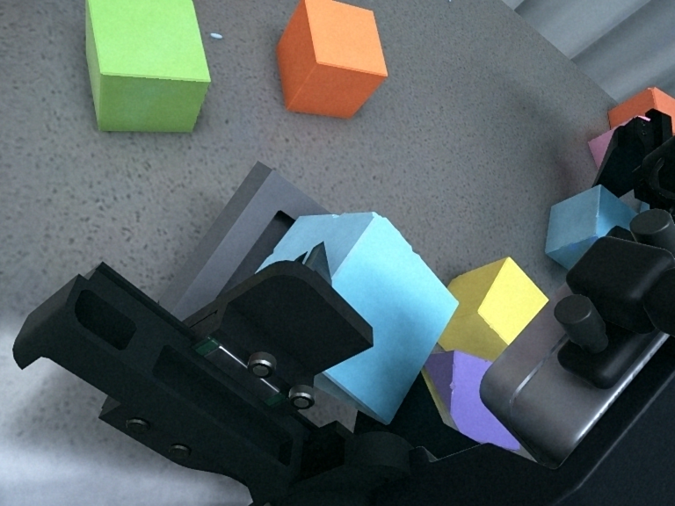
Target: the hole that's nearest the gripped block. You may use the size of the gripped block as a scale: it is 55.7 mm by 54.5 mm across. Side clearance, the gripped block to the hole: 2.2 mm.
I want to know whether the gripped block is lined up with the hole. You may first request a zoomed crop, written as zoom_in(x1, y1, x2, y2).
zoom_in(90, 110, 450, 470)
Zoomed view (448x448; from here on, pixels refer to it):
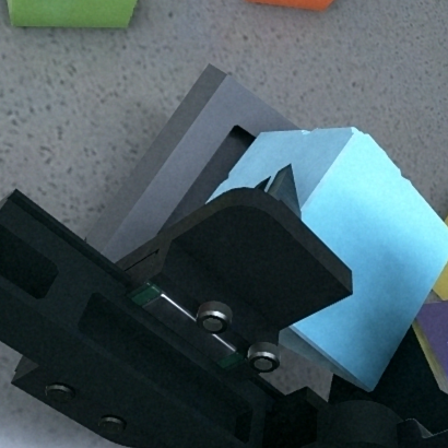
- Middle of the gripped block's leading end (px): [266, 236]
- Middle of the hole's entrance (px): [249, 225]
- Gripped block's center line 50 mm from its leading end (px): [349, 257]
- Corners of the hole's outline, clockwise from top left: [235, 123], [344, 198], [260, 313], [141, 255]
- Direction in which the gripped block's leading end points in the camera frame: [-0.56, -0.04, 0.83]
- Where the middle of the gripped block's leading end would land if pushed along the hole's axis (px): [252, 219]
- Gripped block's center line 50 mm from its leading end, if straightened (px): [322, 307]

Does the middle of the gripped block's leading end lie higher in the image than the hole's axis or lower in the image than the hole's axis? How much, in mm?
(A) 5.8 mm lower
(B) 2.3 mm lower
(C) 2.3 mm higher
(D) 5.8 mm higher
C

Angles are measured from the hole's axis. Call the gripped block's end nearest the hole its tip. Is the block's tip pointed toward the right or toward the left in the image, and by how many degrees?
Toward the left, 12°

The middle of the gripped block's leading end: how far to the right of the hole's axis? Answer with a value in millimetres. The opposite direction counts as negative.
1.5

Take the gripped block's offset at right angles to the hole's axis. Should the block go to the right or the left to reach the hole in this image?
The left

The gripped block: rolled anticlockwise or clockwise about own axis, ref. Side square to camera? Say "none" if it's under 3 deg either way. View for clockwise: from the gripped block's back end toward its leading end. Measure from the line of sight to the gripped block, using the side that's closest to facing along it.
Clockwise

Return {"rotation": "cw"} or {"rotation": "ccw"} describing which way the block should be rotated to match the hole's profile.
{"rotation": "ccw"}

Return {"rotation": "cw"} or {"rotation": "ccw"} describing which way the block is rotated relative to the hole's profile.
{"rotation": "cw"}

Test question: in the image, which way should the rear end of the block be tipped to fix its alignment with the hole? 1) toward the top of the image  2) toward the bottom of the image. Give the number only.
2

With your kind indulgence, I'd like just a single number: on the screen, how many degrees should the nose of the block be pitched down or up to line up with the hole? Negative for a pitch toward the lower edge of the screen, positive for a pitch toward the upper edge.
+15°
